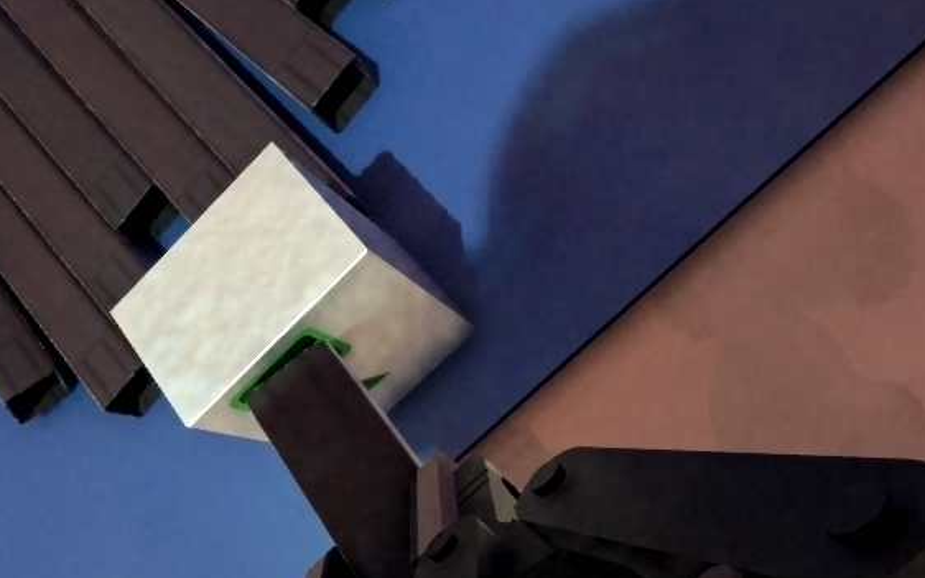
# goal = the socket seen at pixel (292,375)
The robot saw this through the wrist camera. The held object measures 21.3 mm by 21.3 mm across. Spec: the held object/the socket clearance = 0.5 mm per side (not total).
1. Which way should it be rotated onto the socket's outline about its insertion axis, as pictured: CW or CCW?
CCW
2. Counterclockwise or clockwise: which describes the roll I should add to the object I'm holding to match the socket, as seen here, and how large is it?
Counterclockwise, 10°.
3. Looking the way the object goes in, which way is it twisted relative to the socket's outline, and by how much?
Clockwise, 10°
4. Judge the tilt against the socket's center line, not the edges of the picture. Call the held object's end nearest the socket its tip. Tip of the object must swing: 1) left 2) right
1
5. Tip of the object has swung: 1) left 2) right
2
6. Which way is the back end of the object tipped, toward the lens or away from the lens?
Toward the lens
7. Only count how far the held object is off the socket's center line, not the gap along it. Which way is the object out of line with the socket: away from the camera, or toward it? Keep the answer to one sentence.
It is out of line toward the camera.
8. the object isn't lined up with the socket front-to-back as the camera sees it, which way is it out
forward, toward the camera
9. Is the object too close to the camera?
Yes.
